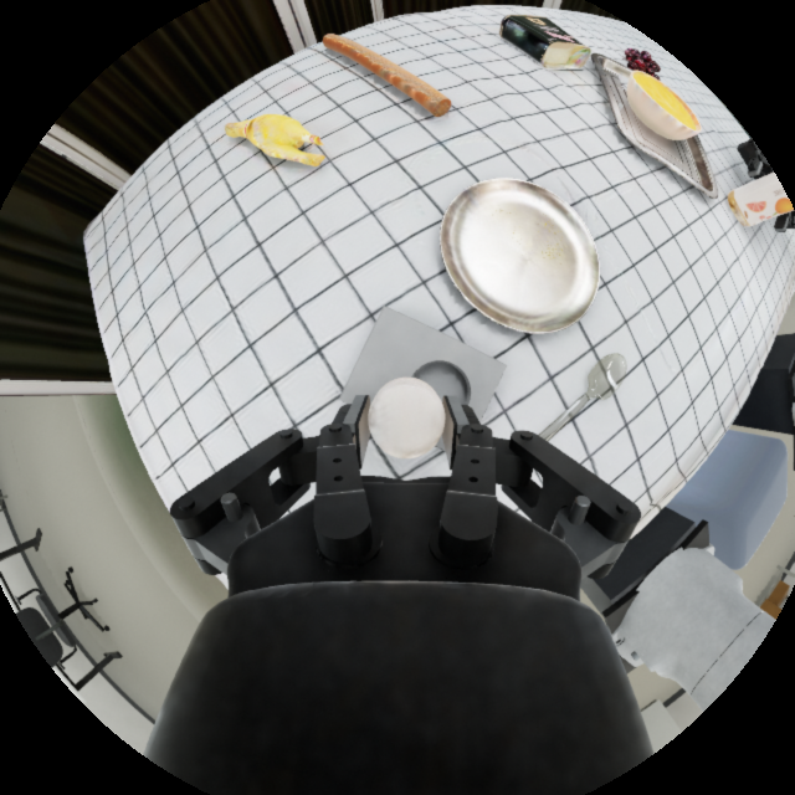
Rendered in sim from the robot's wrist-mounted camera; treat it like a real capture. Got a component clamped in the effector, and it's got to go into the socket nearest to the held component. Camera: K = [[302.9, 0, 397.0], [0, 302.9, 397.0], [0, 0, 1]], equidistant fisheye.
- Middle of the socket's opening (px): (439, 393)
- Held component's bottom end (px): (406, 413)
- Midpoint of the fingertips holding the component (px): (406, 417)
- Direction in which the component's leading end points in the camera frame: [0.03, -0.17, 0.98]
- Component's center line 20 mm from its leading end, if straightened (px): (405, 417)
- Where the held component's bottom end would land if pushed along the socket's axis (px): (407, 407)
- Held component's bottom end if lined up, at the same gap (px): (444, 396)

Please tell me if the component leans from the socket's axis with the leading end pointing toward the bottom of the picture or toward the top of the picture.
Up

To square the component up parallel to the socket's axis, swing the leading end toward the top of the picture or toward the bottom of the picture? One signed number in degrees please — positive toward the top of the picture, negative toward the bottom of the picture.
-7

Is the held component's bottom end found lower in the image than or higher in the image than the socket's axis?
Lower

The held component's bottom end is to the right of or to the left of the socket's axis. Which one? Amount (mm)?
Left, 20.5 mm

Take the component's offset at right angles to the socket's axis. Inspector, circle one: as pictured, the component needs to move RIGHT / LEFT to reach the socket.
Right
